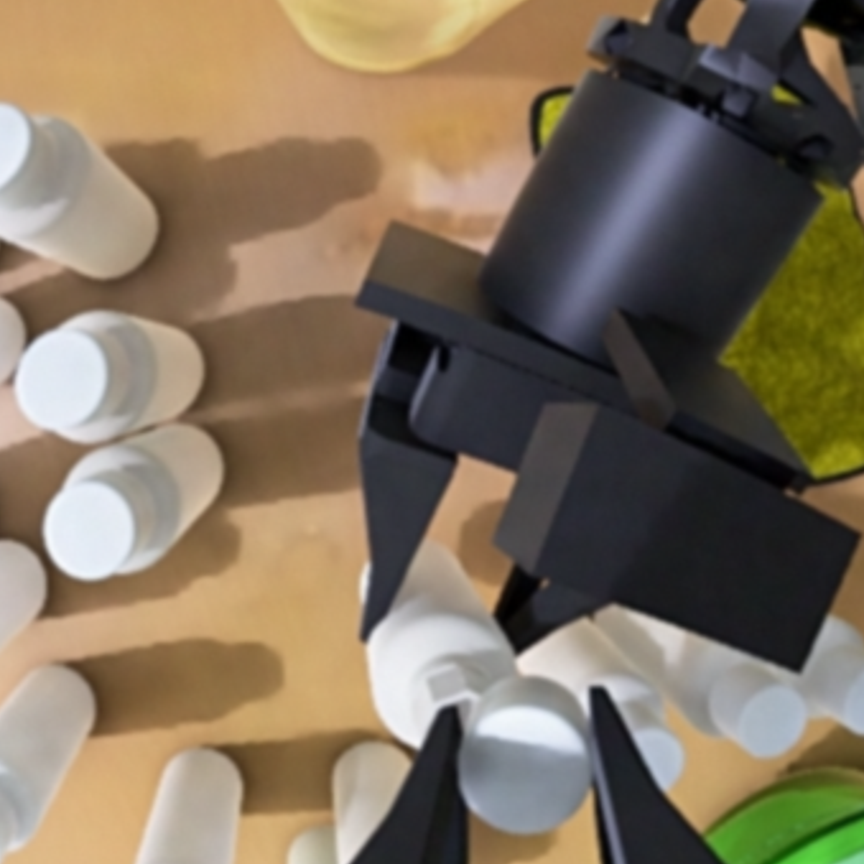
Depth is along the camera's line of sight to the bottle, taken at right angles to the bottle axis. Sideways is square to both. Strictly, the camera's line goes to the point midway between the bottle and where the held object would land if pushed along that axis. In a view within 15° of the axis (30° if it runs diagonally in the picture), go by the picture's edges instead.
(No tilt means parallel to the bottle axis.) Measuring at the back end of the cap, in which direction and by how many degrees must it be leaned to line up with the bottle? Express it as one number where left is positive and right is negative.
-10.8°

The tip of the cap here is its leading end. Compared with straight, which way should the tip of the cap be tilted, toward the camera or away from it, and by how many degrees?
Toward the camera, 11.8°

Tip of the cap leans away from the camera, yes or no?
Yes

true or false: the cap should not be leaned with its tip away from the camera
true

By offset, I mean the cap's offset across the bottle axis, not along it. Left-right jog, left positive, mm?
12.0 mm

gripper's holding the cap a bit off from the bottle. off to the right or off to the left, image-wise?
to the right

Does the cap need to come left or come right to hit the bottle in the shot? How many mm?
Left, 12.0 mm
